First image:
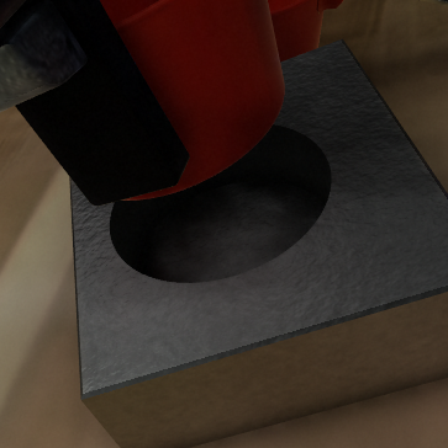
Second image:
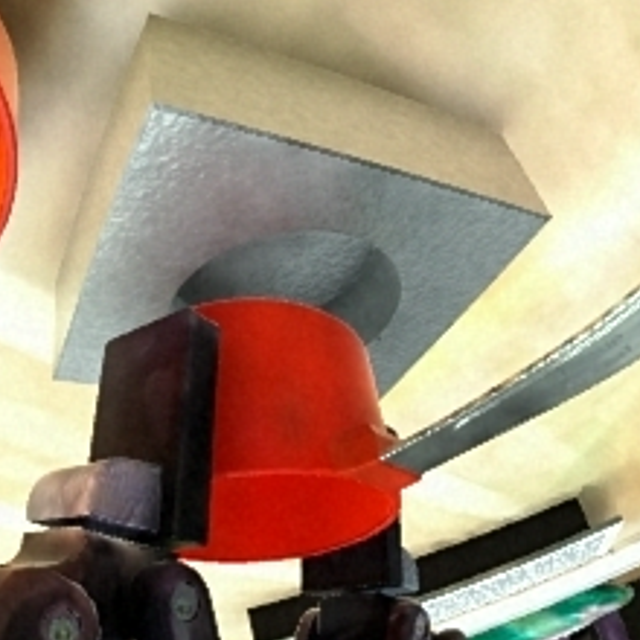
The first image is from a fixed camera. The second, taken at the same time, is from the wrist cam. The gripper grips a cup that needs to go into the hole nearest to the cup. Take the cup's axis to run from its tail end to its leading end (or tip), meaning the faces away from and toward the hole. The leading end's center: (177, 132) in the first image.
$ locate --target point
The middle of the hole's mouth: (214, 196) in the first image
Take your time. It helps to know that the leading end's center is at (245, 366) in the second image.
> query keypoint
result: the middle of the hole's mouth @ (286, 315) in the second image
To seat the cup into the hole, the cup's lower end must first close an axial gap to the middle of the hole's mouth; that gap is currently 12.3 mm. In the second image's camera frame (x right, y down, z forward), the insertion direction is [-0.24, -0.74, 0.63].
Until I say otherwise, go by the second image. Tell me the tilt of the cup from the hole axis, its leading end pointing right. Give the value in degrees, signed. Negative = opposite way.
+6
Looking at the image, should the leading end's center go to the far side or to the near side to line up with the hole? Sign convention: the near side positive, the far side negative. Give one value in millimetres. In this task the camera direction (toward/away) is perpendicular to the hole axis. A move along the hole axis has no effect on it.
-2.2
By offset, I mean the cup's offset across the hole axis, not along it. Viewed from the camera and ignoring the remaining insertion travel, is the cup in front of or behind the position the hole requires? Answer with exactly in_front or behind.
in_front
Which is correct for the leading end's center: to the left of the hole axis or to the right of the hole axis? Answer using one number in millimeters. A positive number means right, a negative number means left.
-10.9
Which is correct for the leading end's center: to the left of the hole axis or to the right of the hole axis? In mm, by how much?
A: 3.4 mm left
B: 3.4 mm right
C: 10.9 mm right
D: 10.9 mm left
D
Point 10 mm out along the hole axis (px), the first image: (203, 161)
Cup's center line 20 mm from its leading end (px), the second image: (252, 453)
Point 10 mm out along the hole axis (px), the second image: (295, 352)
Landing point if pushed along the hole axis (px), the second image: (236, 319)
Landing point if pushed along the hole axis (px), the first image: (192, 174)
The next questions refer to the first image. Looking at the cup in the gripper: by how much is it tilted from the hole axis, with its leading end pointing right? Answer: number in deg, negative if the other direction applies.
+3
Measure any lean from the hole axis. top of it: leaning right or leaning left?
left
